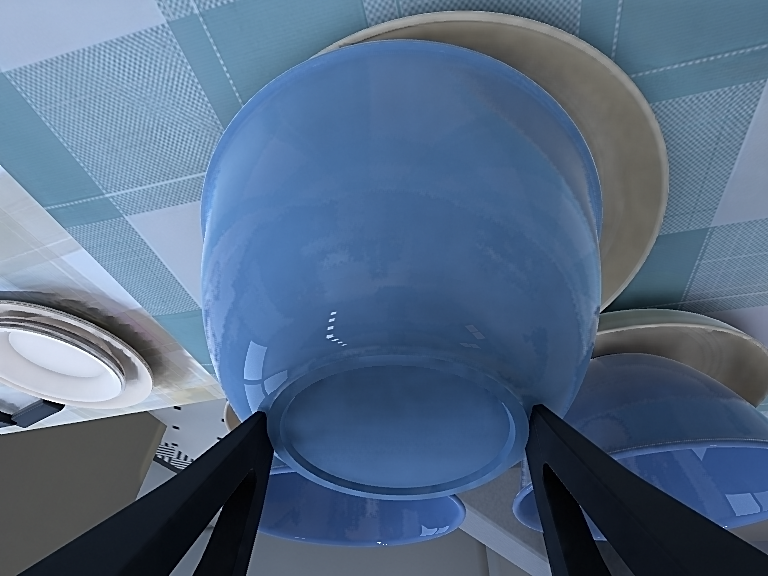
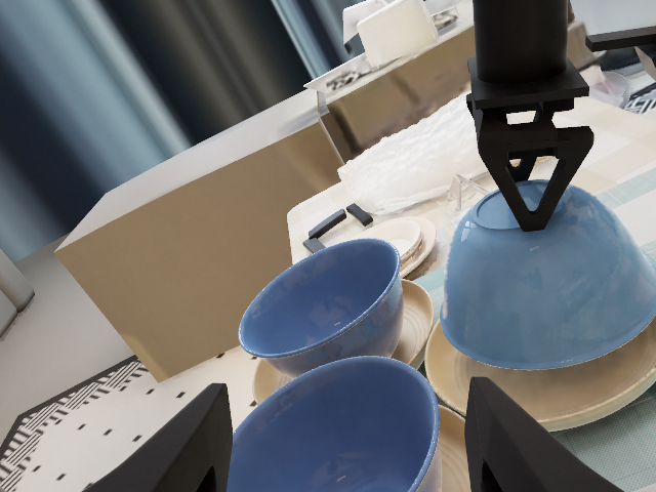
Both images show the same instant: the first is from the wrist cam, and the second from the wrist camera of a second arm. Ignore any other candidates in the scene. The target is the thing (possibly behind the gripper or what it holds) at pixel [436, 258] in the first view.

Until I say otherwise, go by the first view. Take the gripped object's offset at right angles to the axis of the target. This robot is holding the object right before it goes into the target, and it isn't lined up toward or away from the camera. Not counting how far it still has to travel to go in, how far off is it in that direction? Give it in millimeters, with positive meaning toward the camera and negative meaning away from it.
+9.7 mm
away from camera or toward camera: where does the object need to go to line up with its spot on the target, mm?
away from camera, 9.7 mm
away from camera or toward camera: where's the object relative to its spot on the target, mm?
toward camera, 9.7 mm
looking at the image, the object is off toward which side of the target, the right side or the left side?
the left side
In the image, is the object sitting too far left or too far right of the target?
Left
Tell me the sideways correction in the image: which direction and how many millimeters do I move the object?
Right, 17.9 mm
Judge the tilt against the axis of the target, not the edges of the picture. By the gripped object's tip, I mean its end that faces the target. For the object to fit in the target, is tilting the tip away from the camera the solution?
No
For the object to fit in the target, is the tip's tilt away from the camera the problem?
Yes
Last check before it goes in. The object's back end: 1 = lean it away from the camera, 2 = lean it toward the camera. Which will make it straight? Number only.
1
